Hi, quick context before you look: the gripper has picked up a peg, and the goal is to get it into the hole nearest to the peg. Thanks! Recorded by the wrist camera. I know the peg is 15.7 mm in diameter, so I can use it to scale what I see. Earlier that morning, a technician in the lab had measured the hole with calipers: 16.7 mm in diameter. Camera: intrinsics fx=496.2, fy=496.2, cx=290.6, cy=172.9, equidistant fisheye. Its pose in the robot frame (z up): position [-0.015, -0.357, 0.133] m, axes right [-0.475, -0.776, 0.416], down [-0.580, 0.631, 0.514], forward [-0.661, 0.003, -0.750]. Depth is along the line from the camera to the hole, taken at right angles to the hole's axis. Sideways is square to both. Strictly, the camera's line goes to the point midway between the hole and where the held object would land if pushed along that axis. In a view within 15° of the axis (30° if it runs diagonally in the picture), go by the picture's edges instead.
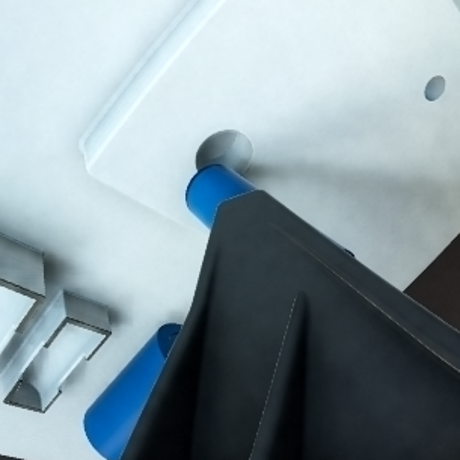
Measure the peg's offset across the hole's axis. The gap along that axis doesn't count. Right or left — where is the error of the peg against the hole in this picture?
Left
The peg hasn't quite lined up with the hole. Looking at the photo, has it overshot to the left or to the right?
It has overshot to the left.
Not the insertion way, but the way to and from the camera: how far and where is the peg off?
1.9 mm too far from the camera
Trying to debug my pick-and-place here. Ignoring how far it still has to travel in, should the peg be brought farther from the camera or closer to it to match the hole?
Closer
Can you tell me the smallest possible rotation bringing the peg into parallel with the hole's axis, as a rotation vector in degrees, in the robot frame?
[-14, 0, 0]
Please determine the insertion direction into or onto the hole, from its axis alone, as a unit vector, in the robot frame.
[0.00, 0.00, -1.00]
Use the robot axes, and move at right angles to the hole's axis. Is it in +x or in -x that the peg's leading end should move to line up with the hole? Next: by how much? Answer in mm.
+x, 0.3 mm
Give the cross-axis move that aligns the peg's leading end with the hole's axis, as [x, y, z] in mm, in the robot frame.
[0.3, -8.2, 0.0]
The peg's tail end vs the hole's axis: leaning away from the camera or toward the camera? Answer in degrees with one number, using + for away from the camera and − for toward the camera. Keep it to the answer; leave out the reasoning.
-2
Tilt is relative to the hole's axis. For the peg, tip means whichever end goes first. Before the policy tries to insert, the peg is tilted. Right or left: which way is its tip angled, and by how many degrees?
Left, 14 degrees
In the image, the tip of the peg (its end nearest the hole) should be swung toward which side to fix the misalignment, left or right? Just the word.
right
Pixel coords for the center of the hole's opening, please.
[224, 157]
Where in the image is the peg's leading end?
[211, 191]
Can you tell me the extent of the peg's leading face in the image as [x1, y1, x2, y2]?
[184, 163, 236, 217]
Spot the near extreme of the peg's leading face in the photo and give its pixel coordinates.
[197, 170]
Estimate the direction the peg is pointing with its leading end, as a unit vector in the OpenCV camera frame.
[-0.59, -0.35, 0.72]
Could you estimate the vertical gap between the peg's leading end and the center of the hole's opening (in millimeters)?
7.6 mm
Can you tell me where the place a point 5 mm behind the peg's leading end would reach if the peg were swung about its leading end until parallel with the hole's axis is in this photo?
[216, 201]
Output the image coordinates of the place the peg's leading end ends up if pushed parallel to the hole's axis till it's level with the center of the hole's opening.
[203, 176]
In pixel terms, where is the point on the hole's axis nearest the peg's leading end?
[233, 171]
